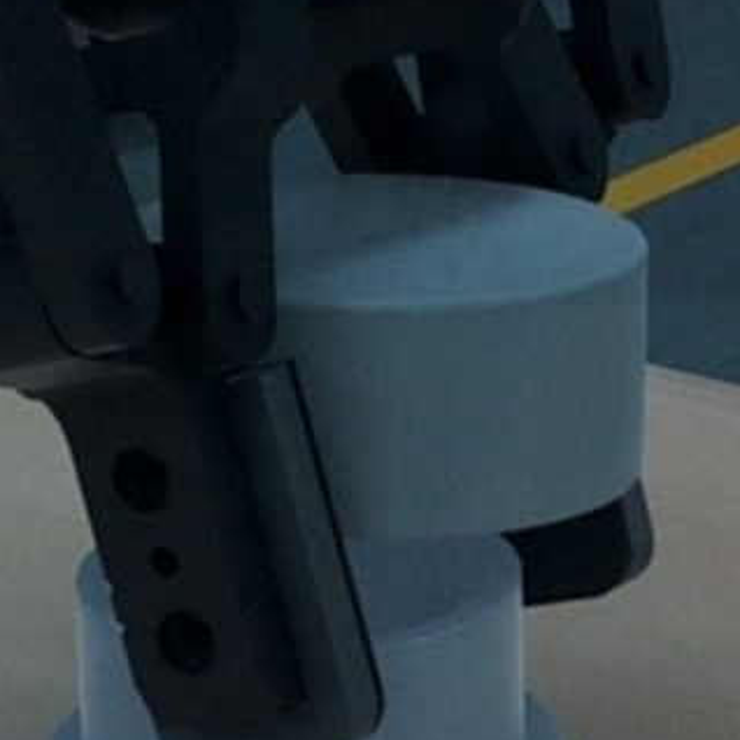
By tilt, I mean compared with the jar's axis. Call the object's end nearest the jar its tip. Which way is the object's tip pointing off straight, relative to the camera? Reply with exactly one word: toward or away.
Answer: toward
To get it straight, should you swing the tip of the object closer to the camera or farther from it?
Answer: farther
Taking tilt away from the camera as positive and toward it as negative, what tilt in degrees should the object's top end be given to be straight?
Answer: -4°
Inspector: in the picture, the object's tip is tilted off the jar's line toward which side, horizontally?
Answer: Left
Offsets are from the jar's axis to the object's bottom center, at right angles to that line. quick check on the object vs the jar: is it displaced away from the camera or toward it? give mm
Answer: away from the camera, 7.1 mm
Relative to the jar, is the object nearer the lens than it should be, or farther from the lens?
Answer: Farther
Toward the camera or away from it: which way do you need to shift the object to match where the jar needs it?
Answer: Toward
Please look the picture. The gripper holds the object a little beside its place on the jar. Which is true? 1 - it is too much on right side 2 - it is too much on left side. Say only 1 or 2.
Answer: 1
